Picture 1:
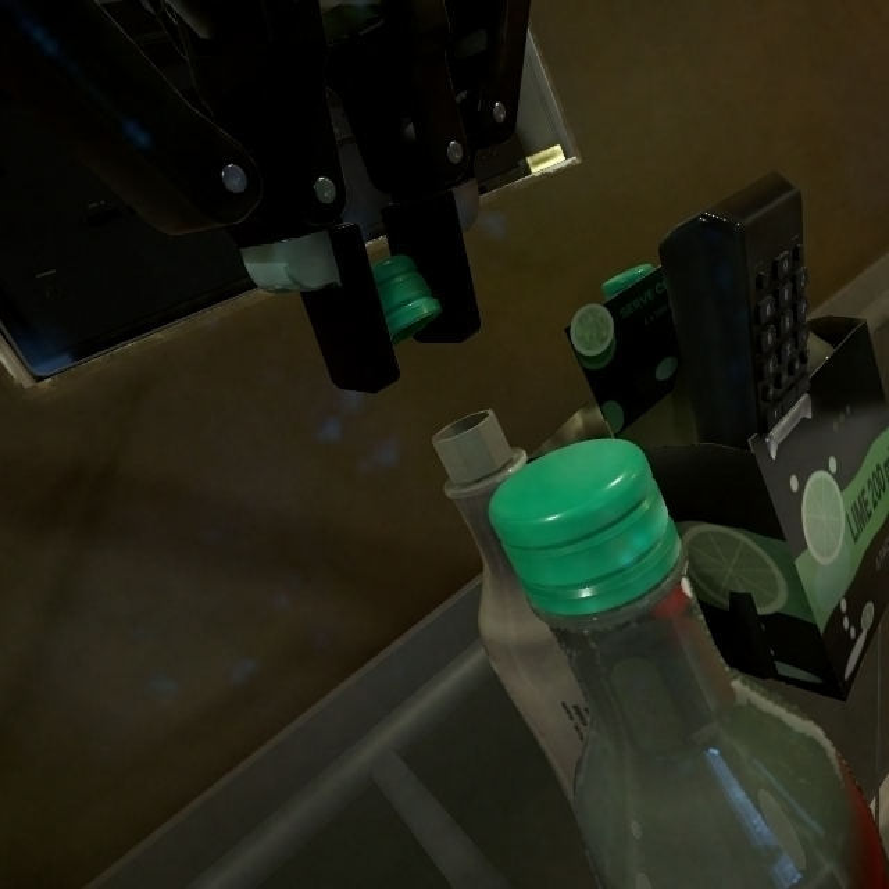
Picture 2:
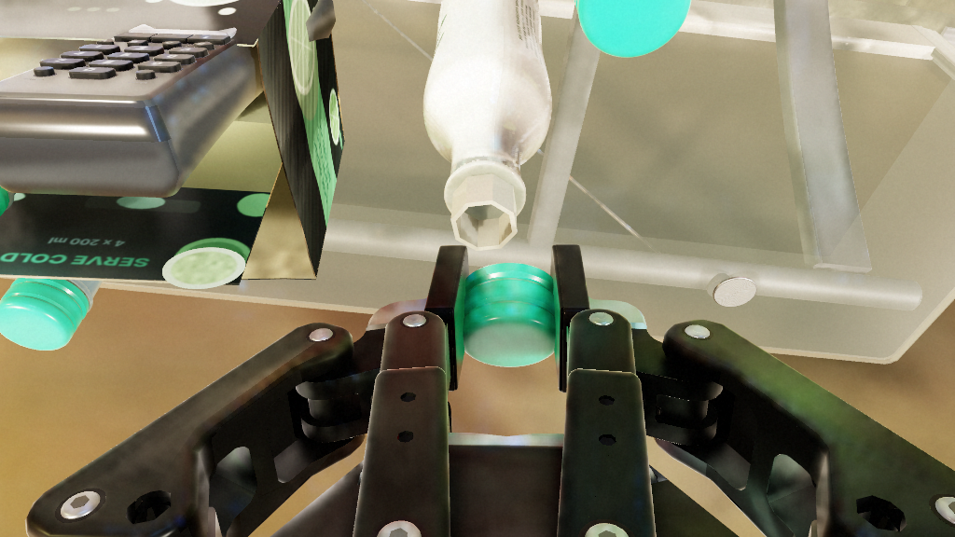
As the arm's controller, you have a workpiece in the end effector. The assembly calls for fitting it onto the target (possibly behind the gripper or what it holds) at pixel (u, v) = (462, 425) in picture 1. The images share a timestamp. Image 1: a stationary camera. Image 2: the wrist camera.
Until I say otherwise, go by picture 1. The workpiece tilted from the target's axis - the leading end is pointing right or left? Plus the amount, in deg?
right, 5.2°
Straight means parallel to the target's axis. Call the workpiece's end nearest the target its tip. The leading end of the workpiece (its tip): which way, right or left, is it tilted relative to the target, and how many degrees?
Right, 5.2°
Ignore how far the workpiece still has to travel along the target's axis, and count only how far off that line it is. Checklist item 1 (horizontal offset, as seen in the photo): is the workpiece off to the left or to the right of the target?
Left
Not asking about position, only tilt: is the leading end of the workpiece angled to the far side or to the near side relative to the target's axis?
near side
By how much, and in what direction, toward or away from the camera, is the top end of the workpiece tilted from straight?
8.1° away from the camera
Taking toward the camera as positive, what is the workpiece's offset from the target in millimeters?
6.8 mm
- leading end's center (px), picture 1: [401, 336]
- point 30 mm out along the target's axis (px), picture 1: [415, 328]
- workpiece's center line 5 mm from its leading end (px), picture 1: [391, 319]
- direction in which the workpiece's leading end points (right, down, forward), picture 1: [0.52, 0.85, 0.09]
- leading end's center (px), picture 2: [509, 290]
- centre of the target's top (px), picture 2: [483, 226]
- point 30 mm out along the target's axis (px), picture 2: [481, 298]
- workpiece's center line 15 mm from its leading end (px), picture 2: [509, 340]
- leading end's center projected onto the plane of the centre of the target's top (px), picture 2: [508, 218]
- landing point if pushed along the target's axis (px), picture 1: [451, 437]
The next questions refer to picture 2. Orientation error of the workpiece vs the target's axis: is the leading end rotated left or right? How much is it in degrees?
right, 0.2°
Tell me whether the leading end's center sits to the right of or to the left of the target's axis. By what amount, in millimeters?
right, 7.3 mm
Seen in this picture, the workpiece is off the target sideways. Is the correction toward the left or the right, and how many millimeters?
Toward the left, 7.3 mm
